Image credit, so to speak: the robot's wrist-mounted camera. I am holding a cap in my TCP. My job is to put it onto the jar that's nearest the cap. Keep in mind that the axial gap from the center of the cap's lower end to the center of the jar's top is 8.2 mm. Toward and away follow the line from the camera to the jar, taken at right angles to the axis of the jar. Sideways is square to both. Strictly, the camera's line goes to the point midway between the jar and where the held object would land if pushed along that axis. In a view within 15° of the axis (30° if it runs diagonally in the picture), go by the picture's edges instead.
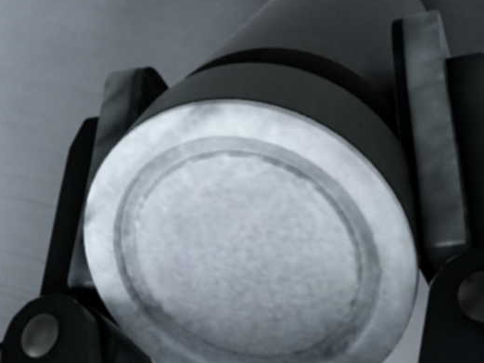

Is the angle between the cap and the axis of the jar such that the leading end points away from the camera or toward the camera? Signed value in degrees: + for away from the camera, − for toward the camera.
-4

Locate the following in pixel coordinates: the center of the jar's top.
x=278, y=186

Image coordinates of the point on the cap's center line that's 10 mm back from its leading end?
x=247, y=248

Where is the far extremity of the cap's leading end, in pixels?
x=210, y=319

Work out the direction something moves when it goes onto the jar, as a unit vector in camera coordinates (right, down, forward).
[0.27, -0.24, 0.93]

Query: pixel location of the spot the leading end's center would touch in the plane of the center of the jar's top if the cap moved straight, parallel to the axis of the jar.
x=276, y=184

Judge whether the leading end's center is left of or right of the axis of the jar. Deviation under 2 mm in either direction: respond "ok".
ok

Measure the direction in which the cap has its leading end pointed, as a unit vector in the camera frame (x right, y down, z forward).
[0.27, -0.32, 0.91]

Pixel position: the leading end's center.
x=264, y=208
